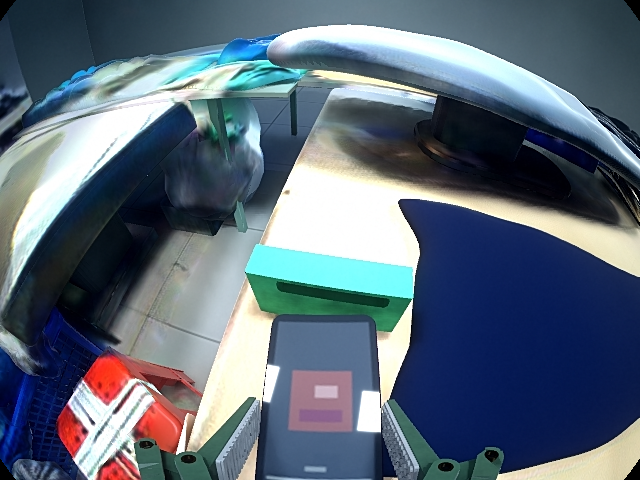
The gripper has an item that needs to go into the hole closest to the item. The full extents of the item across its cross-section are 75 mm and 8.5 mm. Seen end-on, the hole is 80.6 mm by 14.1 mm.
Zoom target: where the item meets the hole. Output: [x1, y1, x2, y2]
[220, 140, 560, 480]
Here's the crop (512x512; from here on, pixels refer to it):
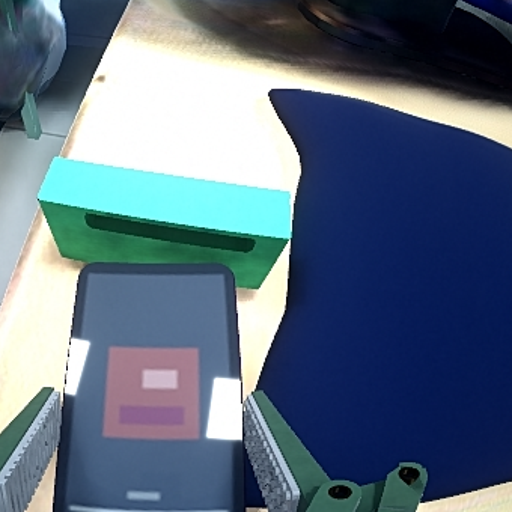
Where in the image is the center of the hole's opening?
(168, 234)
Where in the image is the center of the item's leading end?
(156, 264)
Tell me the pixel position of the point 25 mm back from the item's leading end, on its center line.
(155, 312)
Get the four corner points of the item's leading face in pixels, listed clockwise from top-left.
(87, 259), (225, 260), (223, 267), (90, 267)
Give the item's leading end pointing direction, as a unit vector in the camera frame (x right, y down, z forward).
[0.03, -0.72, 0.69]
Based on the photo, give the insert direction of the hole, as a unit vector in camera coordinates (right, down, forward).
[0.18, -0.74, 0.64]
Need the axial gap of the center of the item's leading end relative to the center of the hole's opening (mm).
9.1
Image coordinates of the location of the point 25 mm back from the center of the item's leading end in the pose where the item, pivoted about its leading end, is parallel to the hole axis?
(146, 312)
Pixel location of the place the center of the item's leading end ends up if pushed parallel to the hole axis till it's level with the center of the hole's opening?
(159, 248)
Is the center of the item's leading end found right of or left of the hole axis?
left
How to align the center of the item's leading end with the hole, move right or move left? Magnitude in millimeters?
3.1 mm right
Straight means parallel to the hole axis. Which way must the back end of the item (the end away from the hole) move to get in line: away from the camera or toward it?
Away from the camera
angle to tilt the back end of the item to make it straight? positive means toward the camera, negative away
-3.6°
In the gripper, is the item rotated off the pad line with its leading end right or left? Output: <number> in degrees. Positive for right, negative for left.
+0.2
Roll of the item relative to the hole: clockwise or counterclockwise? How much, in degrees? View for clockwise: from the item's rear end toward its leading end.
2.7 deg counterclockwise
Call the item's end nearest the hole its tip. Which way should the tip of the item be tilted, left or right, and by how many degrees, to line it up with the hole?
Right, 8.7 degrees
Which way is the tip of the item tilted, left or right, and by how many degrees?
Left, 8.7 degrees
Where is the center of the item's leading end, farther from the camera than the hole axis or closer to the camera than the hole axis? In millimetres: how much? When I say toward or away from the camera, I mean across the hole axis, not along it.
16.4 mm farther
